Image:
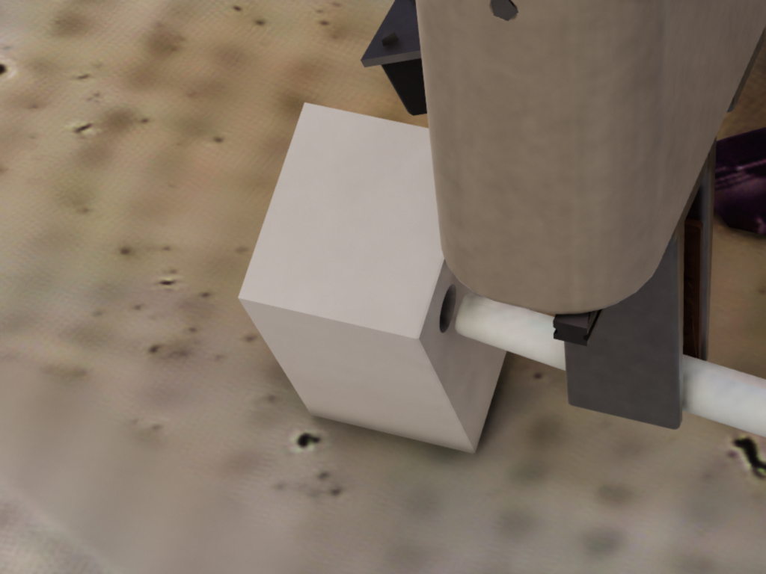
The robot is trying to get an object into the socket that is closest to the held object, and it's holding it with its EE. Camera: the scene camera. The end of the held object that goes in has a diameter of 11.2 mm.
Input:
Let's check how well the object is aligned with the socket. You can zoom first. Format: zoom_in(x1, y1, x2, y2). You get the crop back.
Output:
zoom_in(410, 240, 570, 400)
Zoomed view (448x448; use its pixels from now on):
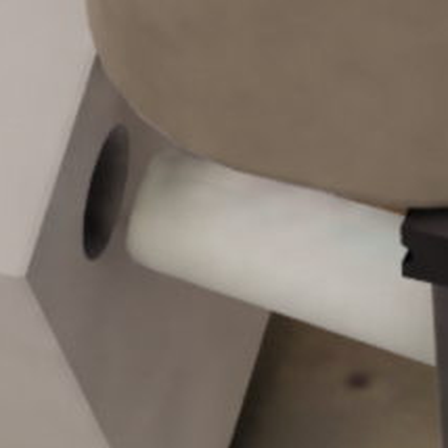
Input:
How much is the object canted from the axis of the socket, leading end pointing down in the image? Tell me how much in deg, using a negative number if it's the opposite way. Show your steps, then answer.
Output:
Leading end at (140, 202)
20 mm back along its center line: (365, 271)
If it were straight, that would be at (366, 253)
The difference has a component of 18.1 px down in the image
At about 11.96 px/mm, that's 18.1 / 11.96 = 1.5 mm
Its rear end leans asin(1.5 / 20) = 4° that way, so its leading end points up in the image
Final answer: -4
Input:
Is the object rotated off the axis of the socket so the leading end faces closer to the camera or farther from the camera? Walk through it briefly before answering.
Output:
If it were straight, the object would be seen about 76° from end-on
It's seen about 80° from end-on
Its rear end leans 80 - 76 = 4° farther from the camera, so its leading end points closer to the camera
Final answer: closer
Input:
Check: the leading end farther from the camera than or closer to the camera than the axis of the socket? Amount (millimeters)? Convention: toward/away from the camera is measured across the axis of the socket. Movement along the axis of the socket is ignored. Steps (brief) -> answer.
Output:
Leading end at (140, 202), socket at (106, 192)
Gap along the axis ≈ 2.7 mm
Pushed straight in, it lands at (110, 195)
Its miss has a component of 4.6 px farther from the camera
Scale that way ≈ 3.01 px/mm
Offset = 4.6 / 3.01 = 1.5 mm
Final answer: farther, 1.5 mm
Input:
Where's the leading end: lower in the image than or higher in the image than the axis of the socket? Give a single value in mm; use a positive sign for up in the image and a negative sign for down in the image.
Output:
-0.2
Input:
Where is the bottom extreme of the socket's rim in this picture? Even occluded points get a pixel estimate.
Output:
(90, 261)
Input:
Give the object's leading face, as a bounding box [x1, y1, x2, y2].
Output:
[120, 145, 159, 258]
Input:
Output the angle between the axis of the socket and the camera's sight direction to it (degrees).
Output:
75°
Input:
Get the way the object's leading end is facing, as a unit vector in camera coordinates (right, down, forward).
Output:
[-0.94, -0.29, 0.19]
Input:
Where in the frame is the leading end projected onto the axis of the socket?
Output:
(136, 198)
